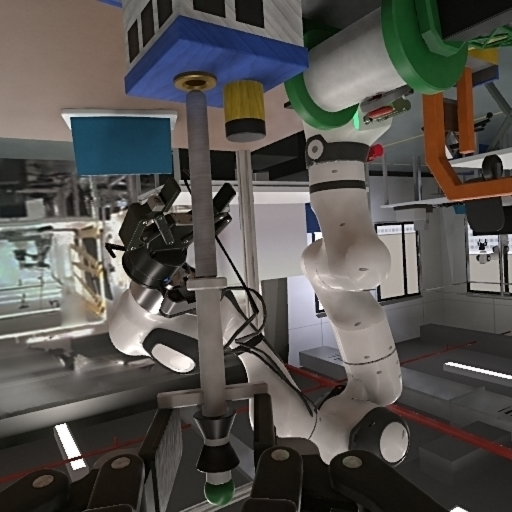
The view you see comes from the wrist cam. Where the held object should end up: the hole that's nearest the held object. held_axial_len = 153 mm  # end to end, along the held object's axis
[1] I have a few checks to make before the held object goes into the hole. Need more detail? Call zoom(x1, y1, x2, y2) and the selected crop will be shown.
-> zoom(140, 70, 240, 170)
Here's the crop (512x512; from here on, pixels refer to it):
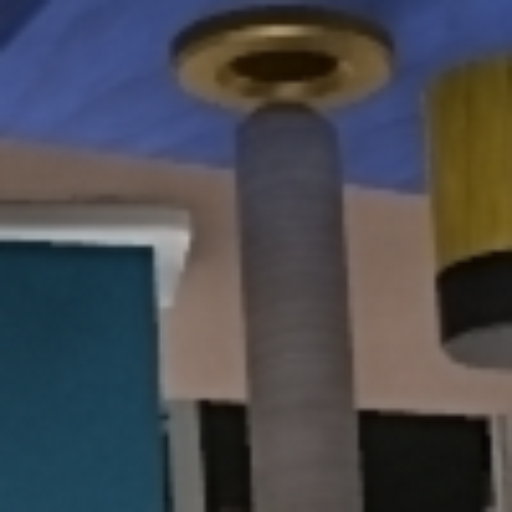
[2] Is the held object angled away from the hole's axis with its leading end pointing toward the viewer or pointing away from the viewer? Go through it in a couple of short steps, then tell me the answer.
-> If it were straight, the held object would be seen about 71° from end-on
It's seen about 64° from end-on
Its rear end leans 71 - 64 = 7° toward the viewer, so its leading end points away from the viewer
So: away
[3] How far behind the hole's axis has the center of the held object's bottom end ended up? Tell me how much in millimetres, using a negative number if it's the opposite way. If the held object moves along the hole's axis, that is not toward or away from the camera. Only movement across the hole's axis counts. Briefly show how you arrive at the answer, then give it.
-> Leading end at [284, 112], hole at [285, 75]
Gap along the axis ≈ 3.7 mm
Pushed straight in, it lands at [281, 63]
Its miss has a component of 11.8 px toward the viewer
Scale that way ≈ 4.88 px/mm
Offset = 11.8 / 4.88 = 2.4 mm
So: -2.4
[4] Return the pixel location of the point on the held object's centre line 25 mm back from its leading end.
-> [304, 436]
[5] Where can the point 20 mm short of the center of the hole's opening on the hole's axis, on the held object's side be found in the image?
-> [303, 339]
